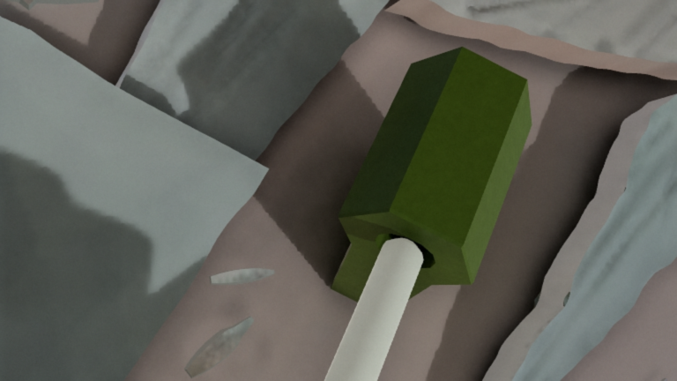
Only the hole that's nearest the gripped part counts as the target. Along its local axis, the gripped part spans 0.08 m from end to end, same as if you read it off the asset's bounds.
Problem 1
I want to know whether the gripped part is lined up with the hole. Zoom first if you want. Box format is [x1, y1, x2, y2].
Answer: [300, 151, 530, 381]
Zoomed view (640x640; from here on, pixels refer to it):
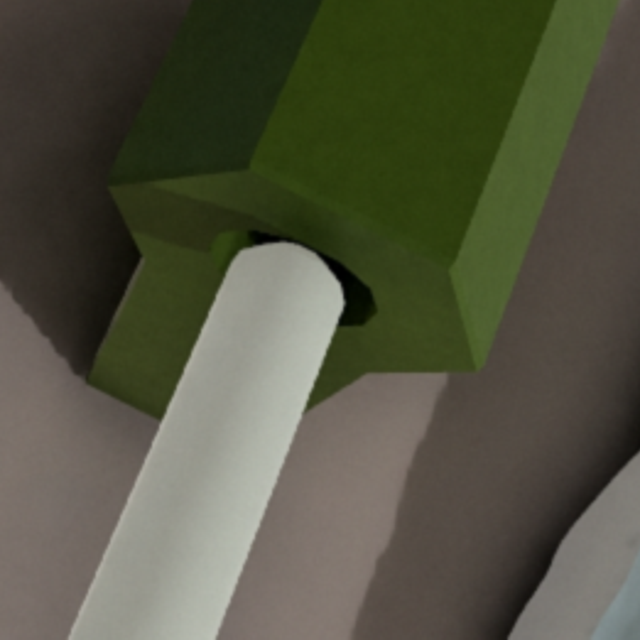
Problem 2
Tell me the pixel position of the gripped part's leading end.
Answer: (295, 264)
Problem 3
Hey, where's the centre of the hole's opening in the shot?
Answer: (292, 279)
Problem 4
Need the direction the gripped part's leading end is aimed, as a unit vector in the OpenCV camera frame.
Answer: [0.37, -0.72, 0.59]
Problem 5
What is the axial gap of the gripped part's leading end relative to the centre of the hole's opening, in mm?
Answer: 1 mm
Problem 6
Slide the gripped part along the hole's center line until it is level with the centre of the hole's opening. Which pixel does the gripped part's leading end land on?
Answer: (298, 256)
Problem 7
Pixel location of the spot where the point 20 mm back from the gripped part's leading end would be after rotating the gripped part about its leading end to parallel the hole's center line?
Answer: (163, 574)
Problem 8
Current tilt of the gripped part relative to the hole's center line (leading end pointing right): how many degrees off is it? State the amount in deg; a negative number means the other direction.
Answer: -1
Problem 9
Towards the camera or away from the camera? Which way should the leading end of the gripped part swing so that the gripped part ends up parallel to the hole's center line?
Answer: Towards
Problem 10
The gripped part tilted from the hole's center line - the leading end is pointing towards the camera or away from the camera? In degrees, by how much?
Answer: Away, 10°
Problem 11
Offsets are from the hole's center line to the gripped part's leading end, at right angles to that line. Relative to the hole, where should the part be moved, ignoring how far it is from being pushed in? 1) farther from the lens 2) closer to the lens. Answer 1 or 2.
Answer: 1
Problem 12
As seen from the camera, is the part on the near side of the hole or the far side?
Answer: near
